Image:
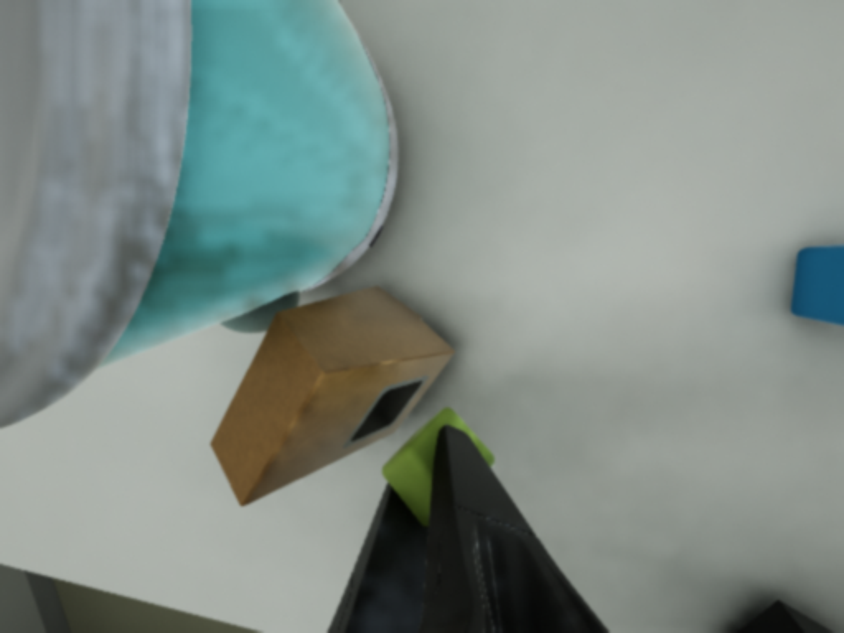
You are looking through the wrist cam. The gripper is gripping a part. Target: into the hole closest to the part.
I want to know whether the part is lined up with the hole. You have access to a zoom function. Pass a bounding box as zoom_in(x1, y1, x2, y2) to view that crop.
zoom_in(290, 330, 470, 510)
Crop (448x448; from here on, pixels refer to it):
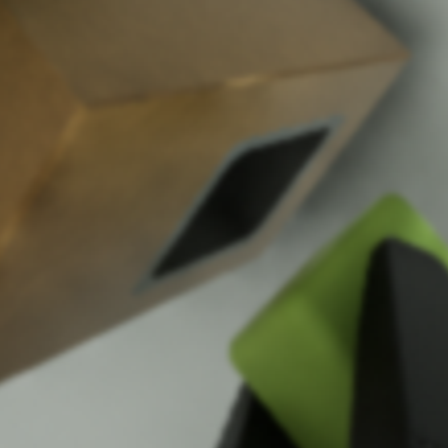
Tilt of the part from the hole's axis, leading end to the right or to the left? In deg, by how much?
0°
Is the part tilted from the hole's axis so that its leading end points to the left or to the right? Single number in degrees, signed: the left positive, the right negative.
0
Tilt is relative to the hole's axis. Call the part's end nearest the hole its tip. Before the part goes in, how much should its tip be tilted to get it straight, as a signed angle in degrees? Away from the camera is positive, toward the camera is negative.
+14°
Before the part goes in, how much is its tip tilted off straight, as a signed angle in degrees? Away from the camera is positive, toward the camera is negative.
-14°
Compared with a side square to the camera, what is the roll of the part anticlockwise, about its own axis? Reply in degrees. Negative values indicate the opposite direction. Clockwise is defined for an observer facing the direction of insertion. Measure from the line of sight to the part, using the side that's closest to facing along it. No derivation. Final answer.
-31
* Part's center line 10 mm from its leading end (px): (352, 320)
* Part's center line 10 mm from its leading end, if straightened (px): (352, 320)
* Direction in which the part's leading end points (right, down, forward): [-0.67, -0.71, 0.20]
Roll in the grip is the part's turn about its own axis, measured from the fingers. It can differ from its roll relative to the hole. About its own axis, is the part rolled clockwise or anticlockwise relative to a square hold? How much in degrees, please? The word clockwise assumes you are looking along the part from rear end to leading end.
15° anticlockwise
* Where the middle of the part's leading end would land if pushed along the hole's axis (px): (243, 190)
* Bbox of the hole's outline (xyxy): [145, 124, 335, 283]
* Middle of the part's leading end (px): (307, 266)
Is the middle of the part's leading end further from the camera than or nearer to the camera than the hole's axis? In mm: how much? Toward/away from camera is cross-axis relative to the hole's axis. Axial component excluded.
Unclear from this view: probably between 7.0 mm nearer and 3.0 mm further. A closer look or another angle would help.
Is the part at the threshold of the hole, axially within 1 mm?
No
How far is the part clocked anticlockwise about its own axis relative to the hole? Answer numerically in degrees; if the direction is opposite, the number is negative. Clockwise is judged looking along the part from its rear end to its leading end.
23
